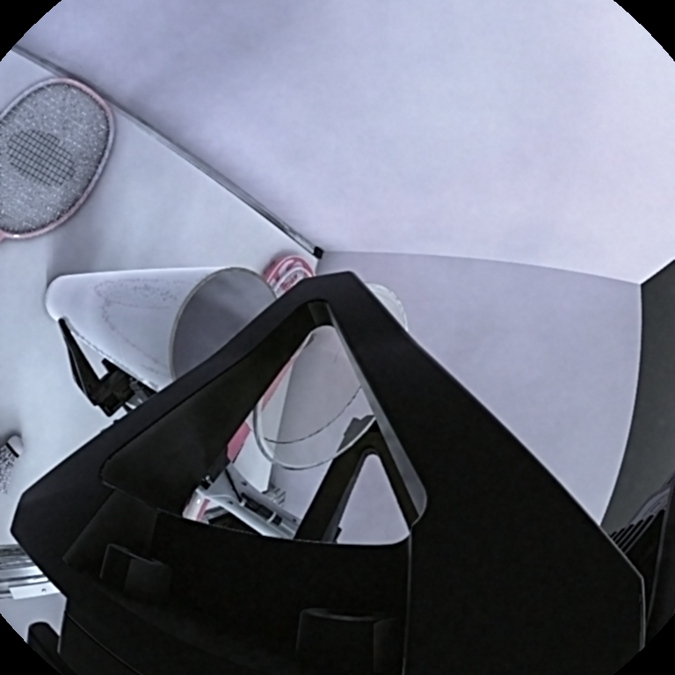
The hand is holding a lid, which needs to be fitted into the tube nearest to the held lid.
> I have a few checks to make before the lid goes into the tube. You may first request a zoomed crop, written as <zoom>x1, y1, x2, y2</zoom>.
<zoom>40, 220, 400, 580</zoom>
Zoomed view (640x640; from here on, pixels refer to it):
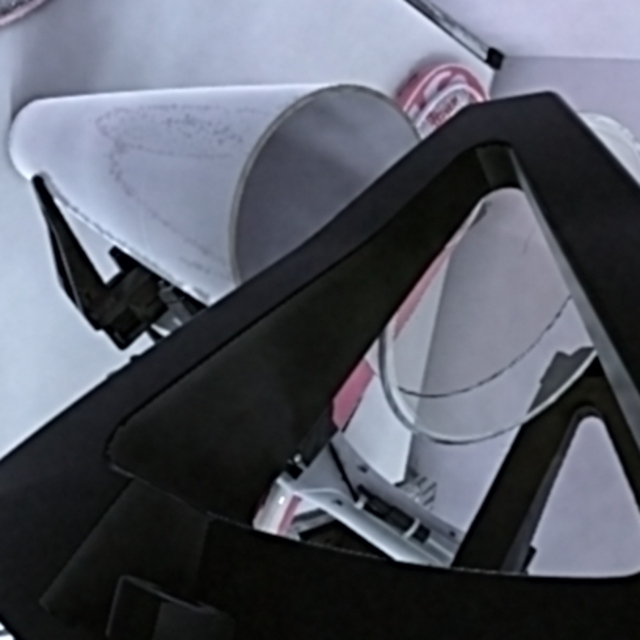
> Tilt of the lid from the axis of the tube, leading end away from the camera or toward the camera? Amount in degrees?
11° away
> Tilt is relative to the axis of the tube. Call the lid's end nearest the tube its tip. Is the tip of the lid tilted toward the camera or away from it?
away
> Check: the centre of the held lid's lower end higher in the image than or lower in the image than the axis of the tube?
lower
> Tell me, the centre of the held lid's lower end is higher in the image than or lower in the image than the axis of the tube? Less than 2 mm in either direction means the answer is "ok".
ok
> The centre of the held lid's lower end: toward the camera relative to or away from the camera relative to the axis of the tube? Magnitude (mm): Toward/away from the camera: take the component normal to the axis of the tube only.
0.5 mm away
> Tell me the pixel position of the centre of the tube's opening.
(348, 225)
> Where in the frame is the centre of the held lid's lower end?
(494, 263)
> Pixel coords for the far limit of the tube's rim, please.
(426, 244)
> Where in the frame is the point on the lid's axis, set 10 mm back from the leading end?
(531, 287)
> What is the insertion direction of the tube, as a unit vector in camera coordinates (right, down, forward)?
[-0.88, -0.15, 0.46]
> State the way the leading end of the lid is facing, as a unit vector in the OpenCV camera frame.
[-0.69, -0.36, 0.62]
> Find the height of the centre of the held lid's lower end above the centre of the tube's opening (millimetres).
40.3
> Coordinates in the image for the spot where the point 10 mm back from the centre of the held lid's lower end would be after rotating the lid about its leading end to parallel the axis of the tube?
(541, 274)
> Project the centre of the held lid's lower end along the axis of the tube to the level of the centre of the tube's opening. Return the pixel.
(349, 228)
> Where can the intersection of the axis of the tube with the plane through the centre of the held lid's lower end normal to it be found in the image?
(494, 259)
